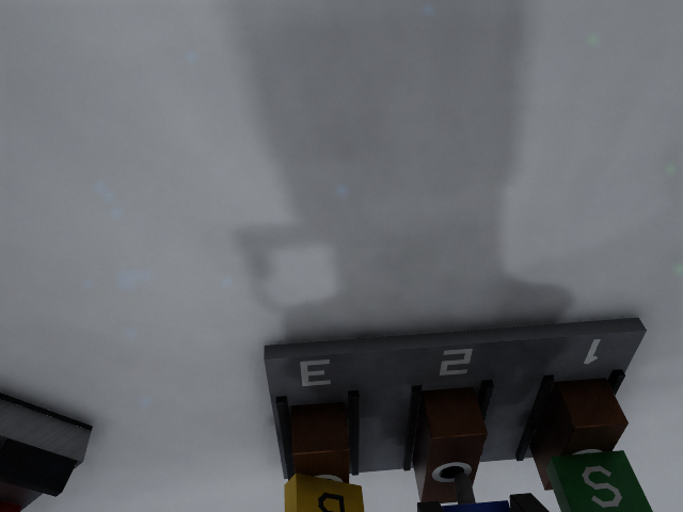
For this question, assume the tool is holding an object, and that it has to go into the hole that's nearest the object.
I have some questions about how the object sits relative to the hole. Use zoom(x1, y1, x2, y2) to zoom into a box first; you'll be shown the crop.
zoom(420, 402, 530, 512)
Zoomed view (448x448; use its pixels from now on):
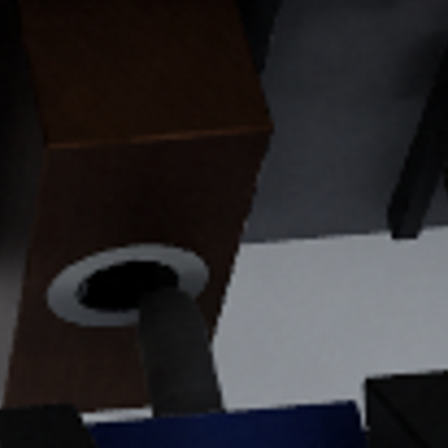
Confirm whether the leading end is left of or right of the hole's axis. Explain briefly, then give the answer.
Leading end at [164, 296], hole at [127, 286]
Gap along the axis ≈ 0.6 mm
Pushed straight in, it lands at [162, 289]
Its miss has a component of 33.0 px right
Scale that way ≈ 11.7 px/mm
Offset = 33.0 / 11.7 = 2.8 mm
=> right
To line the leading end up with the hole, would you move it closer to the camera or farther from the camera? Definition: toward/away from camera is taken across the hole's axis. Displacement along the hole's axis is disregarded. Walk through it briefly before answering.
Leading end at [164, 296], hole at [127, 286]
Gap along the axis ≈ 0.6 mm
Pushed straight in, it lands at [162, 289]
Its miss has a component of 9.8 px farther from the camera
Scale that way ≈ 5.46 px/mm
Offset = 9.8 / 5.46 = 1.8 mm
=> closer
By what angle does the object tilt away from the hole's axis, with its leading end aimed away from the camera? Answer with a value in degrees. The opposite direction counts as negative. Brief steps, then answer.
Leading end at [164, 296]
10 mm back along its center line: [189, 416]
If it were straight, that would be at [192, 410]
The difference has a component of 6.8 px farther from the camera
At about 5.21 px/mm, that's 6.8 / 5.21 = 1.3 mm
Its tail end leans asin(1.3 / 10) = 7° that way, so its leading end points closer to the camera
=> -7
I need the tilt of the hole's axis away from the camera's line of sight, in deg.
64°
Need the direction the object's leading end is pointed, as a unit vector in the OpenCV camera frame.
[-0.08, -0.76, 0.64]
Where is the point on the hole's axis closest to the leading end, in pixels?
[129, 293]
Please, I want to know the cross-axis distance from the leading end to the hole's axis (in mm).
3.3 mm
